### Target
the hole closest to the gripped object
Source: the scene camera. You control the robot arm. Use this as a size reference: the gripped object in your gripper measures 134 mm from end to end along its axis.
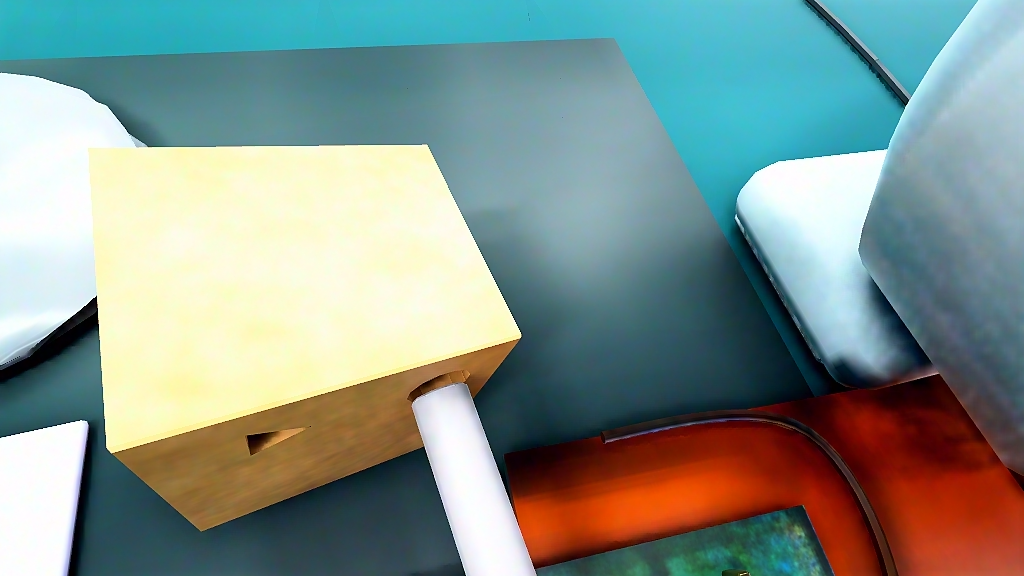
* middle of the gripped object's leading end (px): (438, 391)
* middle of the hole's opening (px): (439, 386)
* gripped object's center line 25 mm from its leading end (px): (490, 543)
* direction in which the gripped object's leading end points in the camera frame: [-0.37, -0.88, 0.29]
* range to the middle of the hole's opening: 8.1 cm
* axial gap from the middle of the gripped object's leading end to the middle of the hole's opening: 1 mm
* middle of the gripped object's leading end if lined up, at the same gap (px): (441, 391)
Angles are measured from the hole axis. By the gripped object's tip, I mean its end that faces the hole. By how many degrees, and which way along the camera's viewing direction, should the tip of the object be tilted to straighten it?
8° away from the camera
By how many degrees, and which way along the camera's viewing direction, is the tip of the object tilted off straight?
8° toward the camera
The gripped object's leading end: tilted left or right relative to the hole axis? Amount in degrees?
right, 2°
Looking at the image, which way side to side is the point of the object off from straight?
Right
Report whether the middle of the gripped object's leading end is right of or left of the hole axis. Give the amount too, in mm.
0 mm
